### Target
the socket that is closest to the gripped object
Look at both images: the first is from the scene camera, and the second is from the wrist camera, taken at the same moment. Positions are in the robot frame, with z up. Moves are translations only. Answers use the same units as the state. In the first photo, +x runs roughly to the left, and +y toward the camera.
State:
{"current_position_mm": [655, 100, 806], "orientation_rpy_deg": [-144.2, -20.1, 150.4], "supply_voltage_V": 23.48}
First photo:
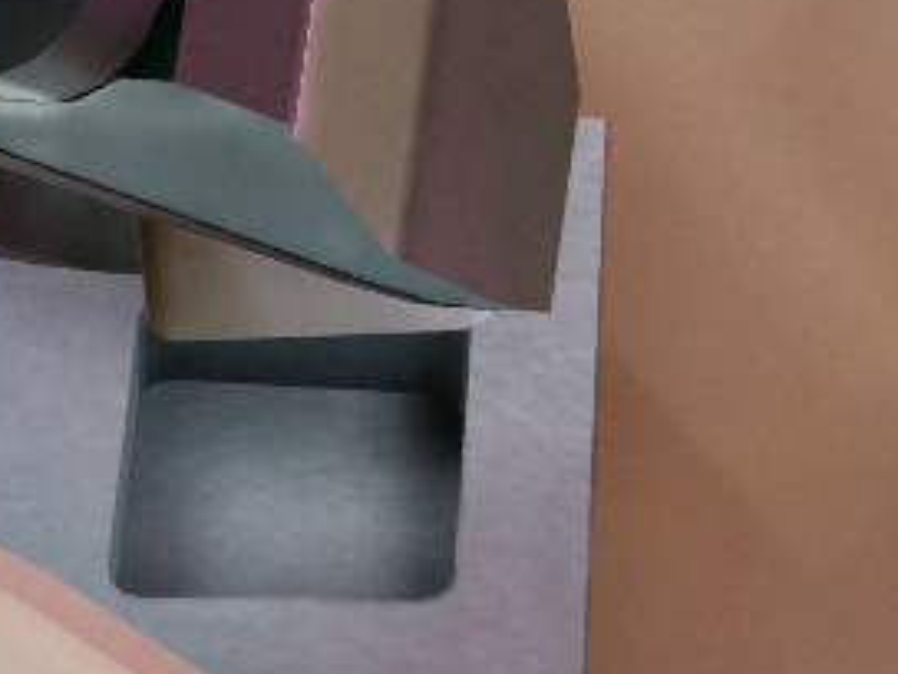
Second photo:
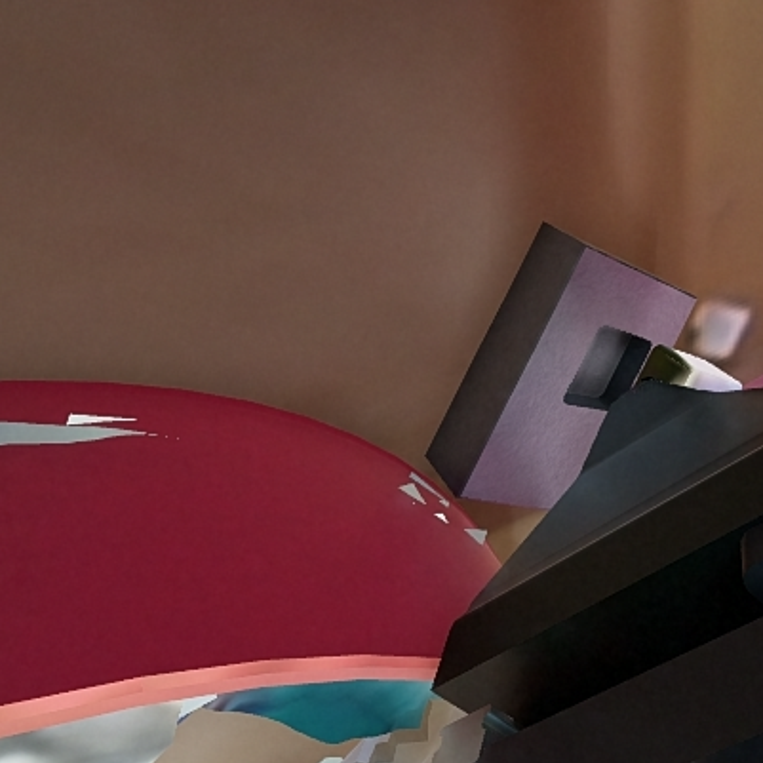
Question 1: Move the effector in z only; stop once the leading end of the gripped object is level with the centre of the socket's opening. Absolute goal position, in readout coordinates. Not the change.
[655, 100, 786]

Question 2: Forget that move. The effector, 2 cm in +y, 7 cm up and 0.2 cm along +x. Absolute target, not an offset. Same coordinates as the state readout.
[657, 120, 876]

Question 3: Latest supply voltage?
23.48 V
